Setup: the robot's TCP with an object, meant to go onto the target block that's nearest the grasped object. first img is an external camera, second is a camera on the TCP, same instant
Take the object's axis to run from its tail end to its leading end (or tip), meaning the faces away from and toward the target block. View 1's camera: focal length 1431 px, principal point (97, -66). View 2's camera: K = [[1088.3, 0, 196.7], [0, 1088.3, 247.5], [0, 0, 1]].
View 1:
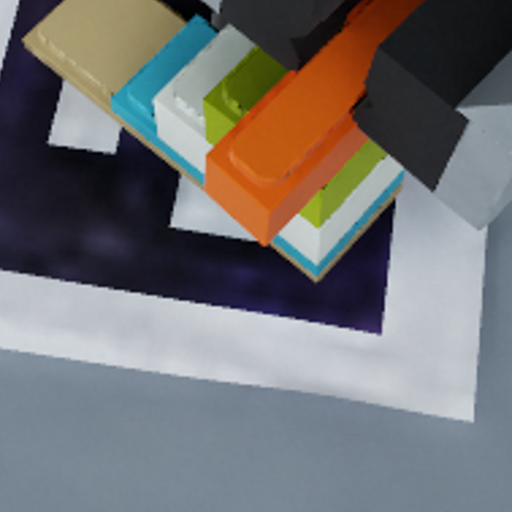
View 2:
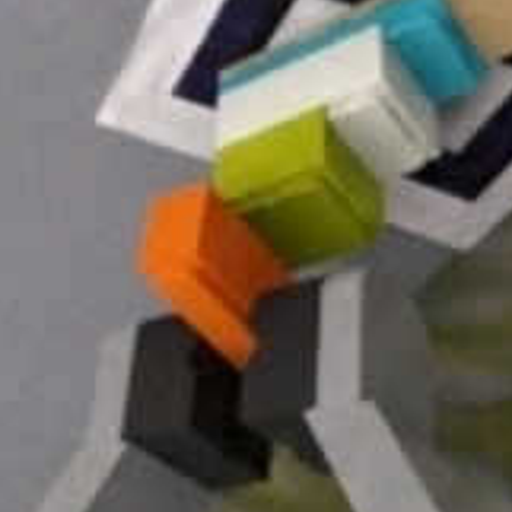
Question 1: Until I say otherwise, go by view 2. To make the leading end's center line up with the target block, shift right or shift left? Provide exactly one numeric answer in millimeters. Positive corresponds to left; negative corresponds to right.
-5.7
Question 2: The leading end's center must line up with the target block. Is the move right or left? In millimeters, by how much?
right, 5.7 mm
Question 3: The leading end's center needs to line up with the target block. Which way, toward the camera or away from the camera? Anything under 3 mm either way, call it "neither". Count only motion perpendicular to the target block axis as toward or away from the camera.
neither
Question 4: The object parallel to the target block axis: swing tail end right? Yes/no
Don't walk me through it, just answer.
yes
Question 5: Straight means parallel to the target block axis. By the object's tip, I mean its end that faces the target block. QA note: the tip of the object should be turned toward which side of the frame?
Left
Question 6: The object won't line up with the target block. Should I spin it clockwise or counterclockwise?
Spin it 2° counterclockwise.
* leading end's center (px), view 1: (344, 106)
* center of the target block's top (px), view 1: (310, 83)
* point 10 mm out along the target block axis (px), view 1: (312, 33)
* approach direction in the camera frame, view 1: [0.10, 0.57, 0.82]
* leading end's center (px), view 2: (252, 268)
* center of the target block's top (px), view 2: (300, 232)
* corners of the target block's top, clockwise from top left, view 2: (221, 219), (321, 181), (377, 245), (281, 278)
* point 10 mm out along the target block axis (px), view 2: (299, 299)
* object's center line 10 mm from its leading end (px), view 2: (242, 337)
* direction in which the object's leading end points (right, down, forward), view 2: [0.15, -0.80, 0.59]
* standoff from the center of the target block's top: 4.5 mm
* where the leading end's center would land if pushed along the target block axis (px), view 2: (253, 239)
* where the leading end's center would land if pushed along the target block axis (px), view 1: (342, 127)
